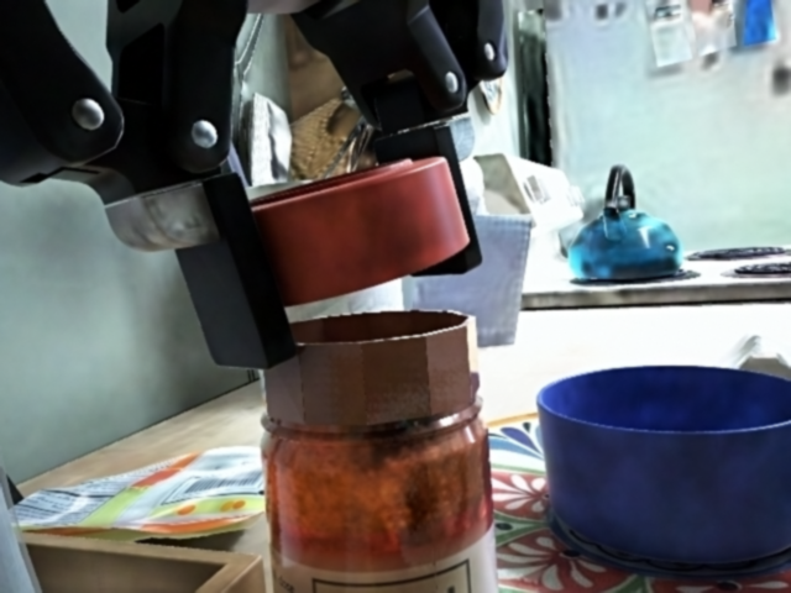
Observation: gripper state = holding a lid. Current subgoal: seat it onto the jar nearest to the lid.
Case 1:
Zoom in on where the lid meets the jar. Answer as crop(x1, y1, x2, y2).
crop(150, 0, 590, 440)
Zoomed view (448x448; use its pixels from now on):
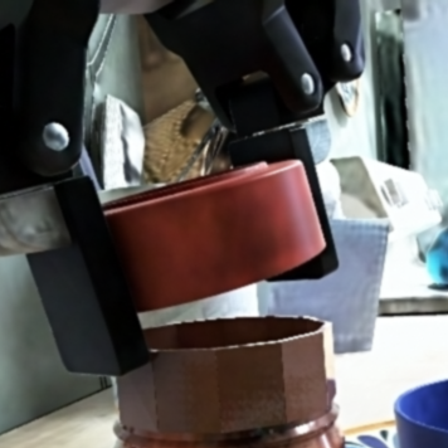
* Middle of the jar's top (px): (220, 330)
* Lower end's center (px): (203, 275)
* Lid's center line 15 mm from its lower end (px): (185, 210)
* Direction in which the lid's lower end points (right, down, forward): [0.25, 0.95, 0.21]
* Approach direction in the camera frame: [0.08, 0.99, 0.10]
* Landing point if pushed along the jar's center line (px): (208, 330)
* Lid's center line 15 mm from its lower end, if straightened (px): (197, 207)
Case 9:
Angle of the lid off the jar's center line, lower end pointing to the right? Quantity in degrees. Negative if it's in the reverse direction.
+10
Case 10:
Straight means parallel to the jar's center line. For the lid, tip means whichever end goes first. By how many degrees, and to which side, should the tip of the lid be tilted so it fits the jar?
10° to the left
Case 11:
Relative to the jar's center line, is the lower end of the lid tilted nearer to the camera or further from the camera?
Further
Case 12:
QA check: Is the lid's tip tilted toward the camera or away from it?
The tip is tilted 6° away from the camera.
